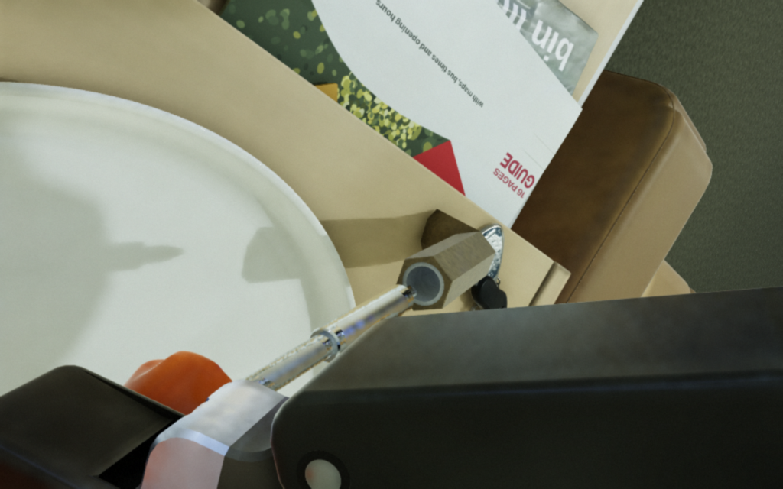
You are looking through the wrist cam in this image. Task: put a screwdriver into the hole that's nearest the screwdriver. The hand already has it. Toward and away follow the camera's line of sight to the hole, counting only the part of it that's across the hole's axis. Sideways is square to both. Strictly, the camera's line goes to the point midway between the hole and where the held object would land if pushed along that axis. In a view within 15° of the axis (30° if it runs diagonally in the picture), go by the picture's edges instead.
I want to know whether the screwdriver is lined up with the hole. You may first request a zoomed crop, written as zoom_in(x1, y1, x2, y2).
zoom_in(370, 200, 500, 330)
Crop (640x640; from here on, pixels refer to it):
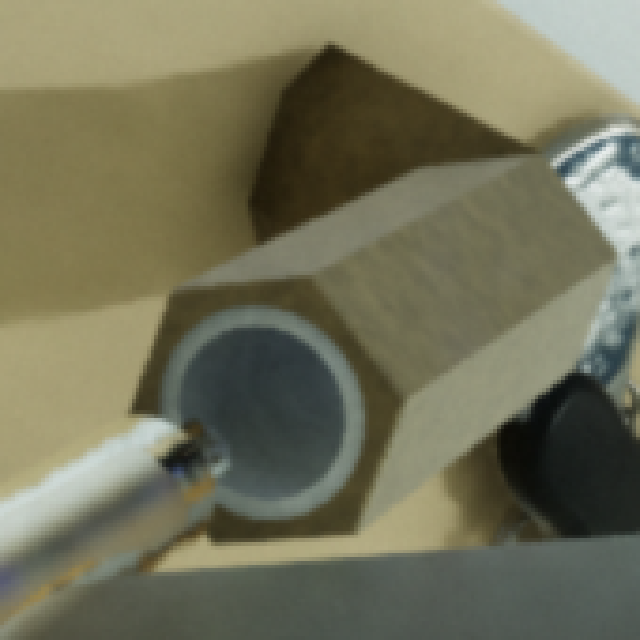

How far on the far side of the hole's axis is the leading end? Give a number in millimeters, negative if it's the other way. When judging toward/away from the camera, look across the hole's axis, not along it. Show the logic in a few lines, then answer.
Leading end at (219, 442), hole at (261, 413)
Gap along the axis ≈ 19.2 mm
Pushed straight in, it lands at (317, 382)
Its miss has a component of 63.9 px nearer to the camera
Scale that way ≈ 12.68 px/mm
Offset = 63.9 / 12.68 = 5.0 mm
So: -5.0

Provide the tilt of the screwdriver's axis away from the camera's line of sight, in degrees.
28

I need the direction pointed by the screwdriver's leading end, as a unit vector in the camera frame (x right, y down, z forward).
[0.43, -0.19, 0.88]

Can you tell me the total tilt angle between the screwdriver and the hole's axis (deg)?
3

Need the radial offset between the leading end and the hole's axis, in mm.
5.0
